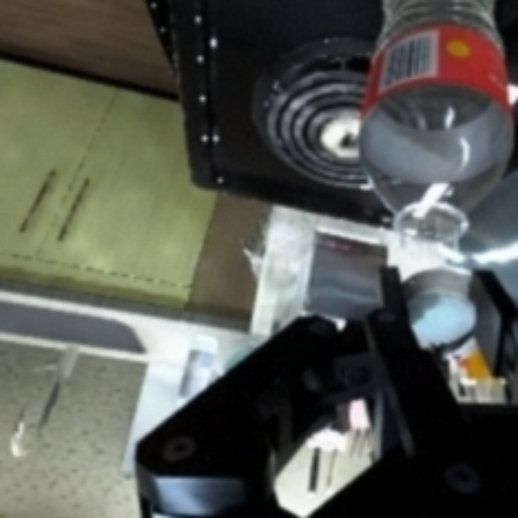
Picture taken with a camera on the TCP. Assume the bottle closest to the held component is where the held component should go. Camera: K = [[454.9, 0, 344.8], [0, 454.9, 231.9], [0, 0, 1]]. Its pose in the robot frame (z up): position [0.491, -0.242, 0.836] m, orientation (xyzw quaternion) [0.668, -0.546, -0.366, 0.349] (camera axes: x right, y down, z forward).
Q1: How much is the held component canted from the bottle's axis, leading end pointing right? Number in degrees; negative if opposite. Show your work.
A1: Leading end at (433, 296)
10 mm back along its center line: (437, 317)
If it were straight, that would be at (433, 322)
The difference has a component of 4.0 px right
At about 2.93 px/mm, that's 4.0 / 2.93 = 1.4 mm
Its back end leans asin(1.4 / 10) = 8° that way, so its leading end points left
Answer: -8
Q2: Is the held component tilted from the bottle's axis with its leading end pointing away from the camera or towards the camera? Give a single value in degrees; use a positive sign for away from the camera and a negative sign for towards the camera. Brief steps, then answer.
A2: If it were straight, the held component would be seen about 68° from end-on
It's seen about 47° from end-on
Its back end leans 68 - 47 = 21° towards the camera, so its leading end points away from the camera
Answer: 21
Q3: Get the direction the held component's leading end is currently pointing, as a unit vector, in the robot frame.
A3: [-0.38, 0.03, -0.93]
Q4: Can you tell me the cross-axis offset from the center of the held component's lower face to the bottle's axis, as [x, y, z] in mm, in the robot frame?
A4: [1.5, 2.6, 0.0]
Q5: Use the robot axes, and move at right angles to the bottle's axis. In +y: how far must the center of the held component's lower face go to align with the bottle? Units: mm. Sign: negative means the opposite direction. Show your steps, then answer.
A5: Move right ≈ -2.1 mm, along [0.29, -0.96, 0.00]
Move away from the camera ≈ -2.2 mm, along [-0.96, -0.29, 0.00]
y: -2.1 × -0.96 + -2.2 × -0.29 = 2.7 mm
Answer: 2.7
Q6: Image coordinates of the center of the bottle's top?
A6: (428, 247)
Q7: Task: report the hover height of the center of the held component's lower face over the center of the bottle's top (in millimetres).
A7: 18.7
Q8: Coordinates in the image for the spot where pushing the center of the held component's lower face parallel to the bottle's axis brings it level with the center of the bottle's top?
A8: (434, 250)
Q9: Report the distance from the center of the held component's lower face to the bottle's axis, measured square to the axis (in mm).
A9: 3.0
